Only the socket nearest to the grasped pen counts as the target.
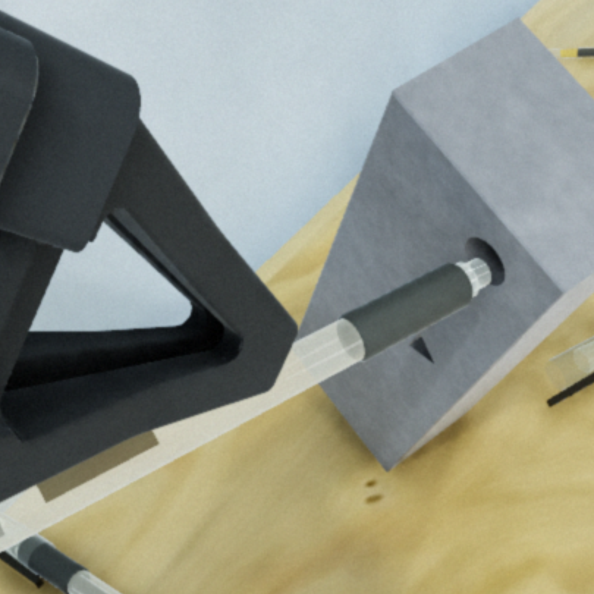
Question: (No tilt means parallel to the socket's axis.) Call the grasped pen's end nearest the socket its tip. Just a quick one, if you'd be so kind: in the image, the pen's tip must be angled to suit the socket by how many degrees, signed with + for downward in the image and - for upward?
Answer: -6°
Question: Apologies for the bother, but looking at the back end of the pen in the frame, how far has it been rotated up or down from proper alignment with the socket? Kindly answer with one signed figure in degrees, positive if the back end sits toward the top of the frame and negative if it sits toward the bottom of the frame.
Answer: +6°
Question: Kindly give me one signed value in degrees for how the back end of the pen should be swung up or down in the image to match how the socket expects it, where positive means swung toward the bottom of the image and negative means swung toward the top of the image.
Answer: +6°
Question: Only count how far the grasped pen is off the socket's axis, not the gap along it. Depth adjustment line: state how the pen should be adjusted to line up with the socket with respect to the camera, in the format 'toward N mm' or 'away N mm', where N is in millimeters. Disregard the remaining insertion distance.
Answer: away 1.0 mm
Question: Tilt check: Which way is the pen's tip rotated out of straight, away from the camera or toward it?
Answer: The tip is rotated 6° away from the camera.
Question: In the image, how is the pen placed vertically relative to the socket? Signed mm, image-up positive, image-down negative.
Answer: -1.4 mm
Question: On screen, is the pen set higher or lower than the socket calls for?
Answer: lower
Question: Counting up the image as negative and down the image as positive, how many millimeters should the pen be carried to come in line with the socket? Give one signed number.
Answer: -1.4 mm
